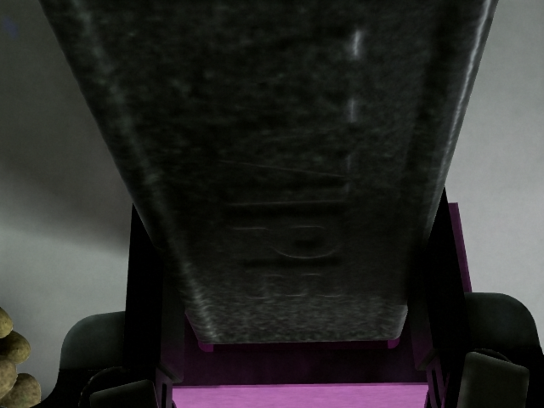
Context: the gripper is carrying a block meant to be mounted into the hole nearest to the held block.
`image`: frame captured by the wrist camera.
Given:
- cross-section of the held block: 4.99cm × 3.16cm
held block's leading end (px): [297, 286]
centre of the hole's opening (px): [296, 288]
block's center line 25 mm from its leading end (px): [293, 238]
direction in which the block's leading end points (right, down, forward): [0.07, 0.54, 0.84]
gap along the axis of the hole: 2.3 mm
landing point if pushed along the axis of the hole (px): [297, 289]
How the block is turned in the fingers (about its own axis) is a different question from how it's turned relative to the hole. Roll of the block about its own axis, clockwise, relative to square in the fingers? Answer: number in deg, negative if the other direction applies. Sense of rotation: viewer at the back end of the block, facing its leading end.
1
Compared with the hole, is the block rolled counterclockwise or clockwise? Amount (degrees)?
0°
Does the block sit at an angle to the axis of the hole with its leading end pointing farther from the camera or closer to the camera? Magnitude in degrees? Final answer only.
5° closer
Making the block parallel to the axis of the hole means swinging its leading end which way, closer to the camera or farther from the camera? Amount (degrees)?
5° farther
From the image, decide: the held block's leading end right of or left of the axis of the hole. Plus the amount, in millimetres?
0.2 mm right
